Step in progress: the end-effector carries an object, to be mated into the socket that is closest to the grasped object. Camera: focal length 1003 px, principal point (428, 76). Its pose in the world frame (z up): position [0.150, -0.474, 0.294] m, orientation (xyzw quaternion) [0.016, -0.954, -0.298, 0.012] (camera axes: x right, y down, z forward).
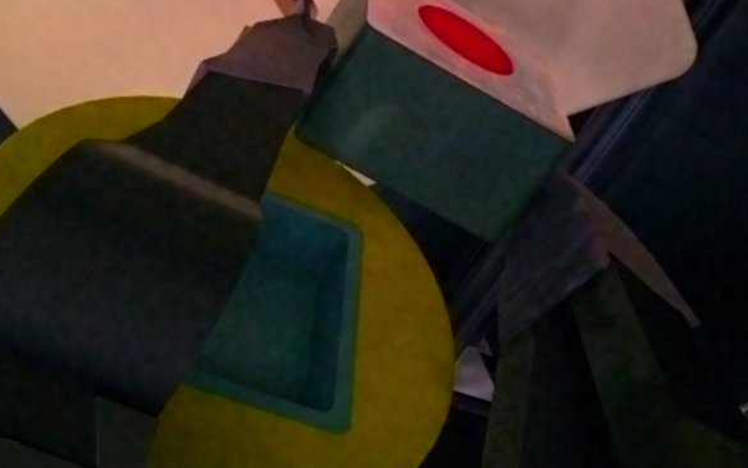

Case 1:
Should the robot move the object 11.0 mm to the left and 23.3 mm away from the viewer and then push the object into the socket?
No. That move goes the wrong way. Swing the object's back end 11 degrees toward the viewer, pivoting on its leading end. Twist it 4 degrees anticlockwise, as seen from its back end. Move the object 11.0 mm to the left and 23.3 mm toward the viewer. Then slide it straight in.

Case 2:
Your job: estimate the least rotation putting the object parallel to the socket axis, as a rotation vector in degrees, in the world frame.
[-9, 4, 5]

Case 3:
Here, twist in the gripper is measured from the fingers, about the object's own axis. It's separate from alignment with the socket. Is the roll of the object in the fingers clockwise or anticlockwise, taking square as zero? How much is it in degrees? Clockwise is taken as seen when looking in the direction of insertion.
clockwise, 2 degrees

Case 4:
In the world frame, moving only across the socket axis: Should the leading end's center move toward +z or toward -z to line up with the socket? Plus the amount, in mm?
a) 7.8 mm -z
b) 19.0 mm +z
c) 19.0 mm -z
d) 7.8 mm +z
b

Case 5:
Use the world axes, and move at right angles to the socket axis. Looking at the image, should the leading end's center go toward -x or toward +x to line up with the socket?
+x

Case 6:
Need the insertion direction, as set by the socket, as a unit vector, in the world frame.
[0.44, 0.90, 0.00]

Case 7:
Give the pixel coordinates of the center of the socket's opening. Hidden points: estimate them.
(230, 274)

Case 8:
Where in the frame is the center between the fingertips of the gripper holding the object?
(433, 96)

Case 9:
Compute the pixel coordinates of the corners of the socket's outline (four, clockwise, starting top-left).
(141, 150), (349, 231), (333, 415), (74, 330)

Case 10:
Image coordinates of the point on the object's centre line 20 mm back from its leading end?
(461, 46)

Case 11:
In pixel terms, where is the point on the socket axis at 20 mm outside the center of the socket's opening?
(281, 189)

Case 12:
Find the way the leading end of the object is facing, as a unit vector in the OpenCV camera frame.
[-0.54, 0.78, 0.32]

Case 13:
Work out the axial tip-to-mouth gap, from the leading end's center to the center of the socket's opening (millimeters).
22.8 mm

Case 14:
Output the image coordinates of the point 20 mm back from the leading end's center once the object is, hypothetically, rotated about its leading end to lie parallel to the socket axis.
(454, 52)

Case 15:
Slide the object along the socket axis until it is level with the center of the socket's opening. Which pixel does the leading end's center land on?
(337, 228)

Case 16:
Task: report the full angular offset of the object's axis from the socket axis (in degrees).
11 degrees
